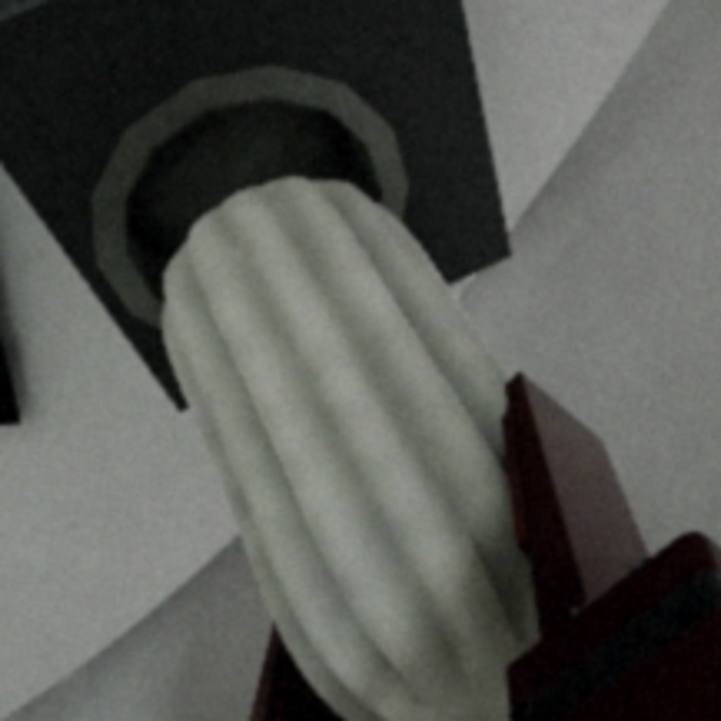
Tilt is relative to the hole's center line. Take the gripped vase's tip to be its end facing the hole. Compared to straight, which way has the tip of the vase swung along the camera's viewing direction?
Toward the camera

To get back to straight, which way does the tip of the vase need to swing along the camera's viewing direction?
Away from the camera

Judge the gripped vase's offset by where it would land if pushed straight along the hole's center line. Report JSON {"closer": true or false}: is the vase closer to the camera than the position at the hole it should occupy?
{"closer": false}

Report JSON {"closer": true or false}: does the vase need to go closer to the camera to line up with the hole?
{"closer": true}

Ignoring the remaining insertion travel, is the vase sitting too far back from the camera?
Yes.

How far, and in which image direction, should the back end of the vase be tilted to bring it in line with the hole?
2.0° to the left

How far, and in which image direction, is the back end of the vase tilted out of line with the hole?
2.0° to the right
